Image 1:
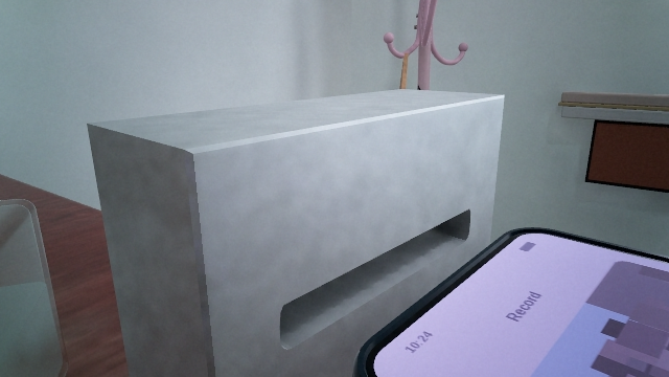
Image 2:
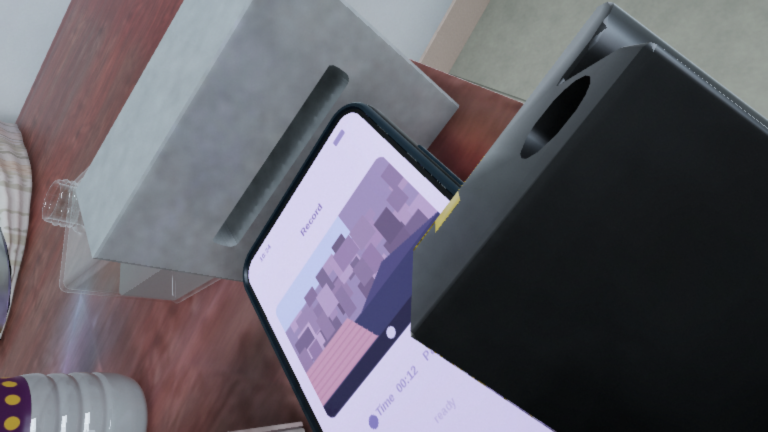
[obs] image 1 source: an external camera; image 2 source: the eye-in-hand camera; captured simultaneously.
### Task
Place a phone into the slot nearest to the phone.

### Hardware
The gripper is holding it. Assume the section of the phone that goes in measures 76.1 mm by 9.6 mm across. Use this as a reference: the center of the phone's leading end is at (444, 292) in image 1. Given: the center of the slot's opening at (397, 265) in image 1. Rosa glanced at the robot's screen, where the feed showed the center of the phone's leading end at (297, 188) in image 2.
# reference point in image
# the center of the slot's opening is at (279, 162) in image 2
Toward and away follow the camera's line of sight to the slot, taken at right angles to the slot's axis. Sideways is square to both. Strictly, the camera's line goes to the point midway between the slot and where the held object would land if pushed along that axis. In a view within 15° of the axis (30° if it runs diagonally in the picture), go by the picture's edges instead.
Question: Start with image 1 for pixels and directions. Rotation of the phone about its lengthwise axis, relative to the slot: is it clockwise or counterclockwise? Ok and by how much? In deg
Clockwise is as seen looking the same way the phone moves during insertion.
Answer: Counterclockwise, 5°

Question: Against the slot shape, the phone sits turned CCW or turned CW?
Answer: CCW

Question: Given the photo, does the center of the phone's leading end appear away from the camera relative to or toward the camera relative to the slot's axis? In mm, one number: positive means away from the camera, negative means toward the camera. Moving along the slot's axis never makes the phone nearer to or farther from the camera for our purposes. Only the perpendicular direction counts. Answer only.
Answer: -0.5

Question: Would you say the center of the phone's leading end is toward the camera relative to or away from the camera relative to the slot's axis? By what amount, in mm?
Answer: Toward, 0.5 mm

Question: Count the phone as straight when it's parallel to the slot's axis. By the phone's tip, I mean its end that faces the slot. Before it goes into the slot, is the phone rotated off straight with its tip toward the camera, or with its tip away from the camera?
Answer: It's rotated with its tip away from the camera.

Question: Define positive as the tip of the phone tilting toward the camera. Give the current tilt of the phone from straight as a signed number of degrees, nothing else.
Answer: -2

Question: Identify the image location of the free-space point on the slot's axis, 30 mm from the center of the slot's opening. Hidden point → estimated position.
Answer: (515, 308)

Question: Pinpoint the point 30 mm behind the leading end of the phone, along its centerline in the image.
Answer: (585, 347)

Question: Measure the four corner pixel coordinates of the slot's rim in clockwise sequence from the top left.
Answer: (278, 307), (471, 207), (468, 239), (281, 355)

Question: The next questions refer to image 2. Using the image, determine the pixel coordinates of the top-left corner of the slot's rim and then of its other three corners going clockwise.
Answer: (331, 62), (352, 77), (235, 248), (210, 242)

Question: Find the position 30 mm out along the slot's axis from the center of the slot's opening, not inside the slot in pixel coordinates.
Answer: (318, 211)

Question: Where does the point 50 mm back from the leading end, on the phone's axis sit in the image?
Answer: (371, 292)

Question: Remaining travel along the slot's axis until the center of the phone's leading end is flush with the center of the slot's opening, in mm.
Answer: 14.3 mm

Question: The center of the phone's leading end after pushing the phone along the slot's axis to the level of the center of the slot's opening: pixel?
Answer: (280, 167)

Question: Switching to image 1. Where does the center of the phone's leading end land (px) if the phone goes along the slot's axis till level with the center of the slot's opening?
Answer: (393, 272)
